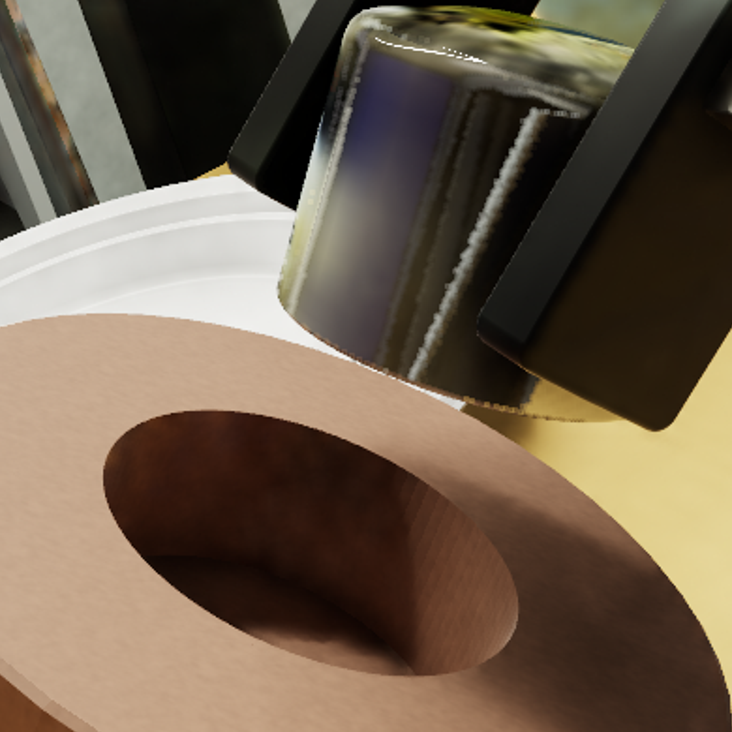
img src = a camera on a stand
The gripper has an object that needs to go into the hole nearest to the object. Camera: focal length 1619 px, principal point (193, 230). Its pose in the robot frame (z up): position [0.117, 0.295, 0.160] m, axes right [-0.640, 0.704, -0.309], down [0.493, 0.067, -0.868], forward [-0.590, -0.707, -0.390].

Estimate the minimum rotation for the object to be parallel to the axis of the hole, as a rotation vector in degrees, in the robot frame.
[-7, 1, -4]
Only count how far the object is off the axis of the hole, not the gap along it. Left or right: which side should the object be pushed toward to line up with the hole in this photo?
left
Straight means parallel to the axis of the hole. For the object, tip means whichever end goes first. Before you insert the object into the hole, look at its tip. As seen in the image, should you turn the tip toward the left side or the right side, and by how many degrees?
The left side, 6 degrees
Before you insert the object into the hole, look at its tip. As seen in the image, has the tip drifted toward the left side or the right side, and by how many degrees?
The right side, 6 degrees
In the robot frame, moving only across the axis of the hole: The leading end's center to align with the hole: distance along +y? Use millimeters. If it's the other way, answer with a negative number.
-0.4
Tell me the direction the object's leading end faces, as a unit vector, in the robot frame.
[0.46, -0.28, -0.84]
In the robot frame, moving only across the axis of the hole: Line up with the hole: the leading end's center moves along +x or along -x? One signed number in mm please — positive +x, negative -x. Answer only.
10.7
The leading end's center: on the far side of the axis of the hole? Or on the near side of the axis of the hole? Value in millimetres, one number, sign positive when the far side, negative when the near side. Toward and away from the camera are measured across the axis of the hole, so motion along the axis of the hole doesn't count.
10.1
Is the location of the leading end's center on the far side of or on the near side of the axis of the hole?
Far side
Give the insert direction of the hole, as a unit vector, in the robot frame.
[0.42, -0.41, -0.81]
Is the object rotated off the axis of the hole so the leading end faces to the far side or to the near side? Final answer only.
Near side
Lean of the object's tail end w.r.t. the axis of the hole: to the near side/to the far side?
Far side
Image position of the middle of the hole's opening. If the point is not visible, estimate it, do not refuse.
(311, 529)
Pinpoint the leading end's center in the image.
(461, 342)
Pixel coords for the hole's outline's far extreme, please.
(351, 442)
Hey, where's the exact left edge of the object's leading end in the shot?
(278, 287)
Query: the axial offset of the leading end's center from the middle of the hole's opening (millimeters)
20.8
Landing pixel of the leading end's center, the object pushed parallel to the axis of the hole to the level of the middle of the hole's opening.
(390, 511)
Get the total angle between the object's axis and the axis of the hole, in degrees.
8
